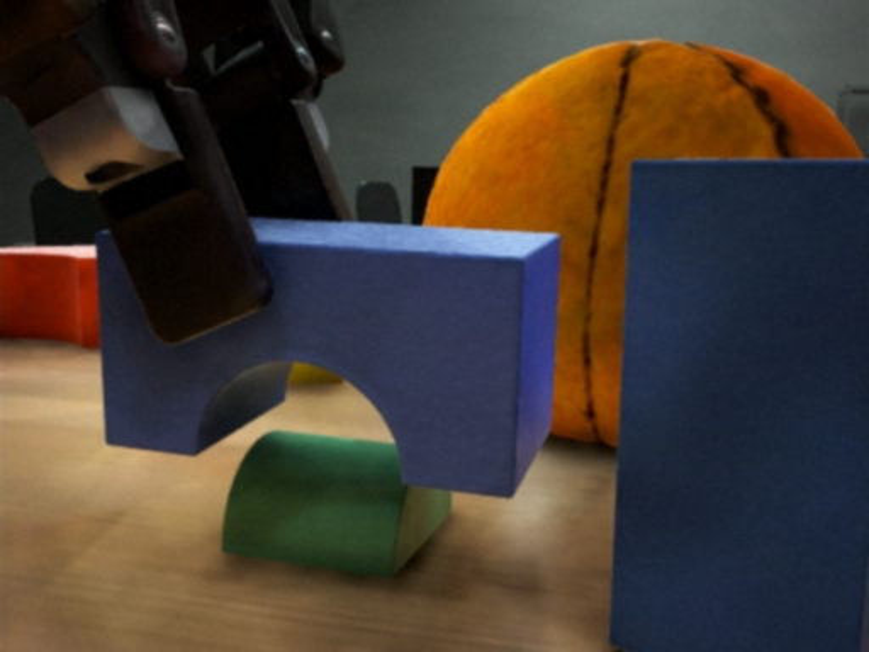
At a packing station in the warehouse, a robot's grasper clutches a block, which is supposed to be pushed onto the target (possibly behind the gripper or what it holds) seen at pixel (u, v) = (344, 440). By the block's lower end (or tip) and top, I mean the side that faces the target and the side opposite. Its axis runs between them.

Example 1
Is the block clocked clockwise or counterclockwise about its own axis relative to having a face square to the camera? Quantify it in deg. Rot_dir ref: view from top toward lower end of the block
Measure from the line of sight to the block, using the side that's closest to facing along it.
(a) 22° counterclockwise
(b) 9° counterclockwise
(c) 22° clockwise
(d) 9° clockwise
c
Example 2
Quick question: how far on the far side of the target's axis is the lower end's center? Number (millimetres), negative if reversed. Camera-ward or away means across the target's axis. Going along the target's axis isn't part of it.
-14.8
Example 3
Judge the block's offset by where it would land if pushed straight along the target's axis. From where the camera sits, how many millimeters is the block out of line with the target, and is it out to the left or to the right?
1.5 mm, to the left
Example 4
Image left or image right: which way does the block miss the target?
Image left
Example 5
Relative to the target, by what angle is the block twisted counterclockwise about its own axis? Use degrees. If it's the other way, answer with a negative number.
1
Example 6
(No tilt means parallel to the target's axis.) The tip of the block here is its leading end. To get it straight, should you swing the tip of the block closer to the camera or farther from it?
closer
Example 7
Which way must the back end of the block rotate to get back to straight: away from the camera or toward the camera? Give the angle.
Away from the camera, 3°
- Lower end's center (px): (336, 438)
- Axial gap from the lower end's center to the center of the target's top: 4.6 mm
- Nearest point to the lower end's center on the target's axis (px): (344, 418)
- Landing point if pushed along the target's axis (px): (336, 462)
